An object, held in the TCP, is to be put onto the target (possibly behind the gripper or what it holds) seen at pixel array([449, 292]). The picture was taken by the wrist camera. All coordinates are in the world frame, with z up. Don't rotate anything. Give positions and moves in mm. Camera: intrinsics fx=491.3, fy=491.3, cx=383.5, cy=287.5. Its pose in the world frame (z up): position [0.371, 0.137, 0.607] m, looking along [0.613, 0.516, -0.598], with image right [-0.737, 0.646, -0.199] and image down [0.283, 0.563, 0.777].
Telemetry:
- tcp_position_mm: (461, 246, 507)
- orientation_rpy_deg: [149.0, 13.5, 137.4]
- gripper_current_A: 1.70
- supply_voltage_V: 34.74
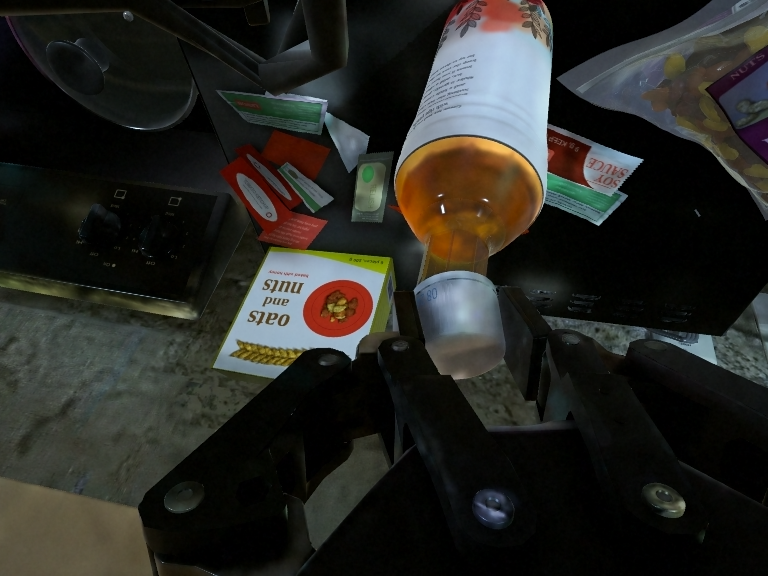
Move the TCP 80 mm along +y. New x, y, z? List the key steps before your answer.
Now at (461, 246, 507)
Move by (0, 80, 0)
x: 461 + 0 = 461
y: 246 + 80 = 326
z: 507 + 0 = 507
Final answer: (461, 326, 507)

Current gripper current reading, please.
1.70 A
